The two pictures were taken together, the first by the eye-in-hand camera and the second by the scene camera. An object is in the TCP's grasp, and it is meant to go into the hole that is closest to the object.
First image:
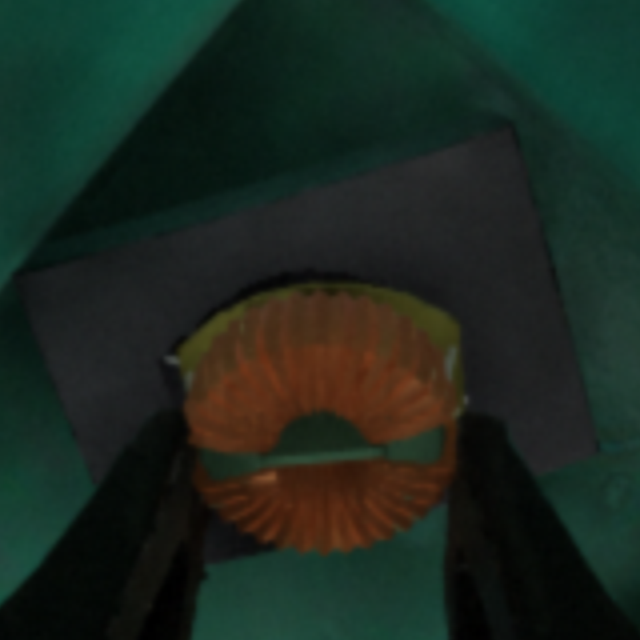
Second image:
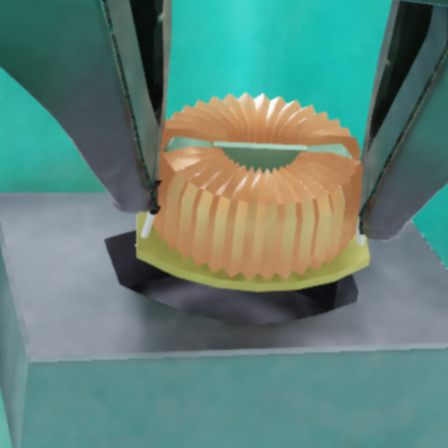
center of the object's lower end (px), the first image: [321, 385]
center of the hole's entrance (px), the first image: [313, 388]
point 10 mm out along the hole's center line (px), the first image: [312, 421]
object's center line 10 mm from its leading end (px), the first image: [318, 432]
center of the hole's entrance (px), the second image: [236, 267]
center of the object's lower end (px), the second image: [247, 234]
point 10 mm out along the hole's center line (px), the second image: [245, 205]
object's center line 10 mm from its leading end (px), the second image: [254, 176]
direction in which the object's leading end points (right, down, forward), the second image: [-0.12, 0.86, 0.50]
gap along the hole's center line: 4.4 mm
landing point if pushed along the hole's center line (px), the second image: [243, 261]
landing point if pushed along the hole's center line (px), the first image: [321, 372]
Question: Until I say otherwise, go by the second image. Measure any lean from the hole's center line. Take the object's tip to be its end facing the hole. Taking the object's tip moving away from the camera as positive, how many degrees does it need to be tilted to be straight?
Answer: -9°
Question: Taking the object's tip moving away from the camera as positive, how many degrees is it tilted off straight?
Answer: 9°
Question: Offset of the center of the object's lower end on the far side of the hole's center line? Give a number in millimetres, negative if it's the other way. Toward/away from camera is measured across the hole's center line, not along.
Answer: 2.2
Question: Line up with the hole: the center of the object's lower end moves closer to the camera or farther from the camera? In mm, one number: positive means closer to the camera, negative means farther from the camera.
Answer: 2.2
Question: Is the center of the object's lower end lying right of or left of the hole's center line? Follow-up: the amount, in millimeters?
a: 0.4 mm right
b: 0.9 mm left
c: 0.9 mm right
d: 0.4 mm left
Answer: c
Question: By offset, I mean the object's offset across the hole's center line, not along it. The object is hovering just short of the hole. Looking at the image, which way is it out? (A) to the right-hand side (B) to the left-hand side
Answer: A
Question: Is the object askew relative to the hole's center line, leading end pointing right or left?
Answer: right
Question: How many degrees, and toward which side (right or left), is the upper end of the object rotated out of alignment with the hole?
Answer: 2° to the left
